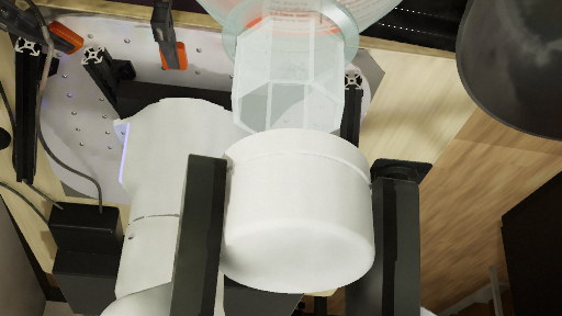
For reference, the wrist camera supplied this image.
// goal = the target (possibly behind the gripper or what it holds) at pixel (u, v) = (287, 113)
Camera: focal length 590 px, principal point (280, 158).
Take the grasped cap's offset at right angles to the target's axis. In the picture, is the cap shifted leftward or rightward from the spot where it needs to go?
It's shifted rightward.
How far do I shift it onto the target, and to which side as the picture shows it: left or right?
1.8 mm to the left
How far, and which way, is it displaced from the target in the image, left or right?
1.8 mm right
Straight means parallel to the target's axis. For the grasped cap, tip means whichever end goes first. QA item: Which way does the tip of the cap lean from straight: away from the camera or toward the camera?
The tip leans 5° away from the camera.
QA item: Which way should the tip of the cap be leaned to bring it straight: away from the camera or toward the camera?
The tip should be leaned 5° toward the camera.
